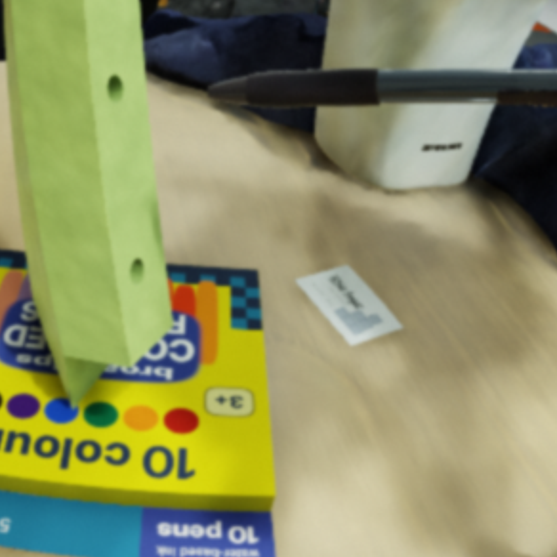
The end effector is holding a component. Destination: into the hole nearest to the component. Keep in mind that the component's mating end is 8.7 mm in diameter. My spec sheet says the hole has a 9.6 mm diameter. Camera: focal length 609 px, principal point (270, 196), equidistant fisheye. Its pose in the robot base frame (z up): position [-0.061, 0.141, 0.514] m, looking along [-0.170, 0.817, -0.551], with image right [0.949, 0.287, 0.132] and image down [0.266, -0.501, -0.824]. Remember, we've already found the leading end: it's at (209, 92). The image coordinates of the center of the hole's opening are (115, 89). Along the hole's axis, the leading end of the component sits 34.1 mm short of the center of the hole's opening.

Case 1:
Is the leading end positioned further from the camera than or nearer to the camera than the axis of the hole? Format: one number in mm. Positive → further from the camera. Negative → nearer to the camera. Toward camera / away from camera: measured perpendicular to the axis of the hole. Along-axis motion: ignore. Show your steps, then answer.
Leading end at (209, 92), hole at (115, 89)
Gap along the axis ≈ 34.1 mm
Pushed straight in, it lands at (117, 97)
Its miss has a component of 1.3 px further from the camera
Scale that way ≈ 1.61 px/mm
Offset = 1.3 / 1.61 = 0.8 mm
=> 0.8
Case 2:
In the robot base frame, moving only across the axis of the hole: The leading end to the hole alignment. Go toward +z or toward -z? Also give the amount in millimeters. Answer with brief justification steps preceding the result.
Move toward the bottom of the picture ≈ -2.8 mm, along [0.27, -0.33, -0.90]
Move further from the camera ≈ -0.8 mm, along [0.09, 0.94, -0.32]
z: -2.8 × -0.9 + -0.8 × -0.32 = 2.8 mm
=> +z, 2.8 mm
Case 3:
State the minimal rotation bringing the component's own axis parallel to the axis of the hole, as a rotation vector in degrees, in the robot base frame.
[0, 0, 0]
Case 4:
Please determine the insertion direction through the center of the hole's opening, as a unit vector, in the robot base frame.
[-0.96, 0.00, -0.28]
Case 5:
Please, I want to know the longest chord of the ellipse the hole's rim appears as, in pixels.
29 px
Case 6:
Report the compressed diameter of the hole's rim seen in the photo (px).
16 px
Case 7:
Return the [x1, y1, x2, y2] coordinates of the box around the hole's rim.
[107, 74, 123, 103]
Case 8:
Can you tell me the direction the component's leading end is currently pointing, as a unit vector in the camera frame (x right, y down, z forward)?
[-0.95, -0.02, 0.32]
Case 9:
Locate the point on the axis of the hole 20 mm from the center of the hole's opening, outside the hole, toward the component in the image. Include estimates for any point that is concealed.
(167, 85)
